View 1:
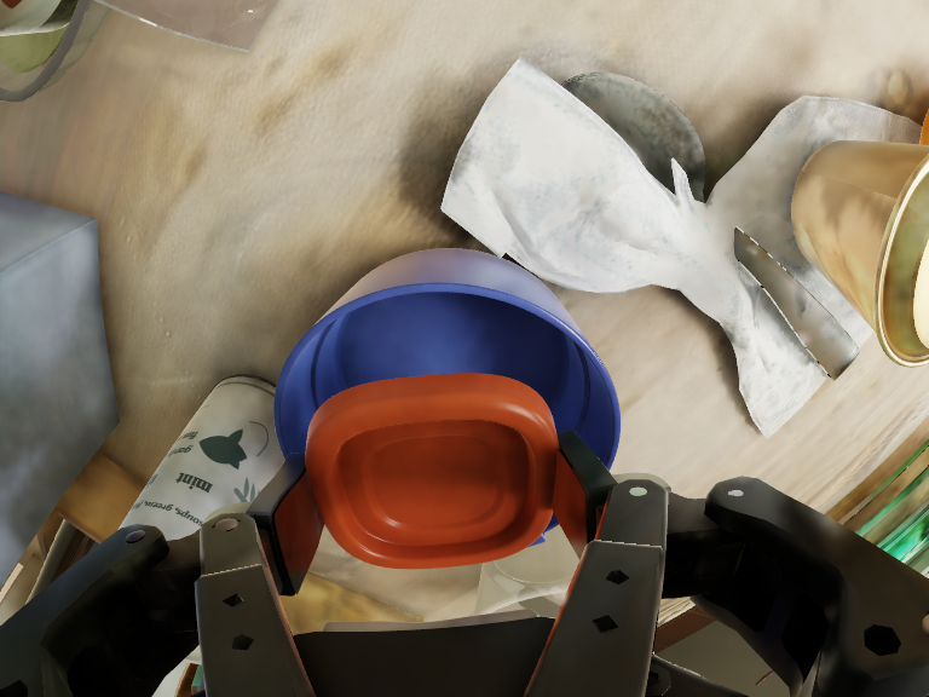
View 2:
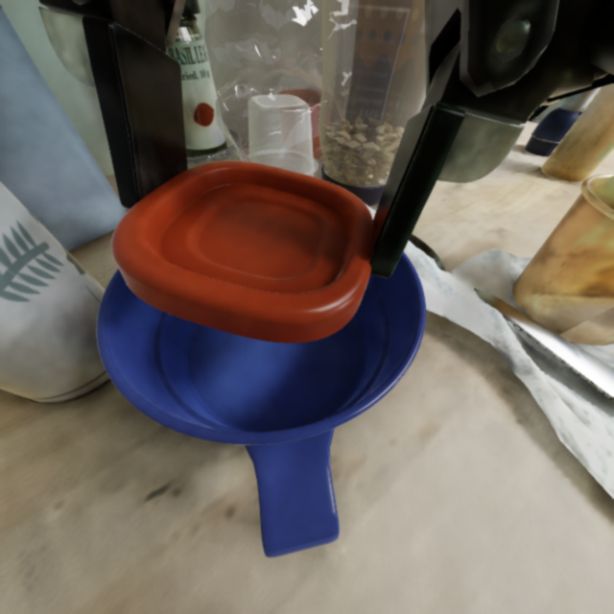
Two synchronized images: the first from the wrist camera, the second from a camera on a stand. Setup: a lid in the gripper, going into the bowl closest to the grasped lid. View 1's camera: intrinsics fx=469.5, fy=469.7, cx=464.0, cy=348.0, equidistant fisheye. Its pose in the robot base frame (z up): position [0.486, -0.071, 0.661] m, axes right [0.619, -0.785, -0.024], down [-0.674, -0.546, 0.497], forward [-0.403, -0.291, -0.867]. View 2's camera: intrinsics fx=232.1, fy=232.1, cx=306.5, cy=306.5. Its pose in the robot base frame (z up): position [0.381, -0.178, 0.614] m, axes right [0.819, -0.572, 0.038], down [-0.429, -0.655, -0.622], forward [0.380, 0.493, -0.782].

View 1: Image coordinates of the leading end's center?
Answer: (435, 476)
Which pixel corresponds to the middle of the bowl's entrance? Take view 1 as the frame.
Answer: (444, 451)
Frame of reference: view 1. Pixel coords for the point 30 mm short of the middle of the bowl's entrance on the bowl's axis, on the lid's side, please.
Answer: (437, 531)
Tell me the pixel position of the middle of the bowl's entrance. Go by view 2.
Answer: (271, 271)
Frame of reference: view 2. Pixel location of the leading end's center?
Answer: (263, 242)
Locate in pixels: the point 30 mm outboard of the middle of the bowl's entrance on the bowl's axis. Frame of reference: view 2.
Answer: (261, 182)
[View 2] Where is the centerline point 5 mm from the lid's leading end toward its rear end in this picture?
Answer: (263, 228)
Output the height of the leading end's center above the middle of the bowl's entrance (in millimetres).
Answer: 11.3 mm
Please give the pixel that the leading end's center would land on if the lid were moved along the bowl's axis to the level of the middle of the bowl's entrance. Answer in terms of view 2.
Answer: (267, 268)
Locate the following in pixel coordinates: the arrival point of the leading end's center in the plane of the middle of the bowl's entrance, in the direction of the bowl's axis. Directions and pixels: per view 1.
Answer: (437, 449)
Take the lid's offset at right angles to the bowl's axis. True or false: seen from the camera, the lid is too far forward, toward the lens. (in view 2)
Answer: False
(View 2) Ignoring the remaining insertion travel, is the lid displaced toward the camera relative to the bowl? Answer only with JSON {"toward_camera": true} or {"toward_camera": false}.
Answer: {"toward_camera": false}
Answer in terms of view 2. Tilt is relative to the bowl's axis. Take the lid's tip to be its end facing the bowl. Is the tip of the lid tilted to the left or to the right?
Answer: The tip is tilted to the left.
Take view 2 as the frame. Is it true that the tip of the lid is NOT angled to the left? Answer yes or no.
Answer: no
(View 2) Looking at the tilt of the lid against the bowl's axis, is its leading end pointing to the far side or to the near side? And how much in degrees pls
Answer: Far side, 2°
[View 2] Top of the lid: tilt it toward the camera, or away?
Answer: Away
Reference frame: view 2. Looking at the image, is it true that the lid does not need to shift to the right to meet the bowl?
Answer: No
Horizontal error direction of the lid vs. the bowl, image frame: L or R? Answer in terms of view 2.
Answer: L
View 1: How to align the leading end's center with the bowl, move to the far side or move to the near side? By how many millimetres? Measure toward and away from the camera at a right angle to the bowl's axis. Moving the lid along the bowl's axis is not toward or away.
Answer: Far side, 0.4 mm
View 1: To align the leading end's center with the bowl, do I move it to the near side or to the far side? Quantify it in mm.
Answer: Far side, 0.4 mm
